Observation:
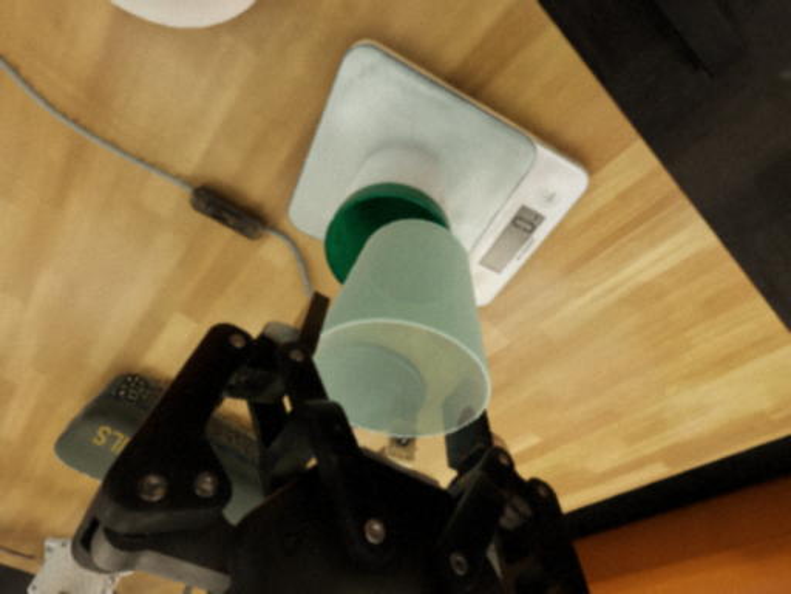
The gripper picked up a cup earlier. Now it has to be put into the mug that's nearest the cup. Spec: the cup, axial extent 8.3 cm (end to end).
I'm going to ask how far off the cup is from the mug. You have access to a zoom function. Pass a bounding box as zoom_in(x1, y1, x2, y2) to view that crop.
zoom_in(190, 130, 510, 450)
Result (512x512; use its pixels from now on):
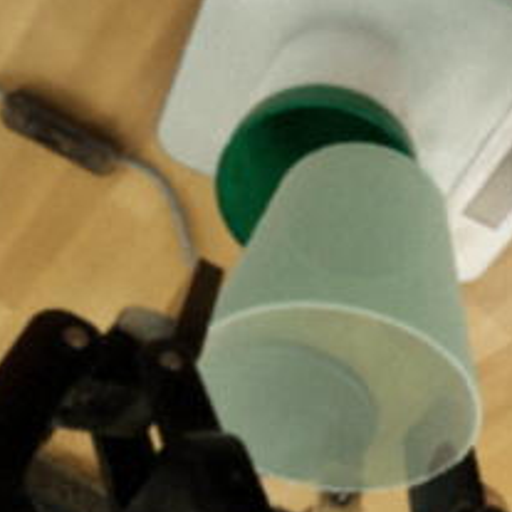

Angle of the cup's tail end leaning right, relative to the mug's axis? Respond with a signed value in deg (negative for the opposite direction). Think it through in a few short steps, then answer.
Leading end at (360, 215)
50 mm back along its center line: (341, 319)
If it were straight, that would be at (351, 310)
The difference has a component of 8.1 px left
At about 3.51 px/mm, that's 8.1 / 3.51 = 2.3 mm
Its tail end leans asin(2.3 / 50) = 3° that way, so its leading end points right
=> -3

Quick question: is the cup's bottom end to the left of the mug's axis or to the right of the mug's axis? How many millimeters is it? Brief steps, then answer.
Leading end at (360, 215), mug at (317, 200)
Gap along the axis ≈ 9.3 mm
Pushed straight in, it lands at (361, 201)
Its miss has a component of 43.8 px right
Scale that way ≈ 2.81 px/mm
Offset = 43.8 / 2.81 = 15.6 mm
=> right, 15.6 mm

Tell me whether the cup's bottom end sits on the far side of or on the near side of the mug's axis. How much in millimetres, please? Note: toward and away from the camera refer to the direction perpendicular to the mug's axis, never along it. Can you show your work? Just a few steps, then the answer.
Leading end at (360, 215), mug at (317, 200)
Gap along the axis ≈ 9.3 mm
Pushed straight in, it lands at (361, 201)
Its miss has a component of 5.1 px to the near side
Scale that way ≈ 2.41 px/mm
Offset = 5.1 / 2.41 = 2.1 mm
=> near side, 2.1 mm

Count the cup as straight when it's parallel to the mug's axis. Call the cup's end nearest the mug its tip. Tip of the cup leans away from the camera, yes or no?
No
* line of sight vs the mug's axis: 32°
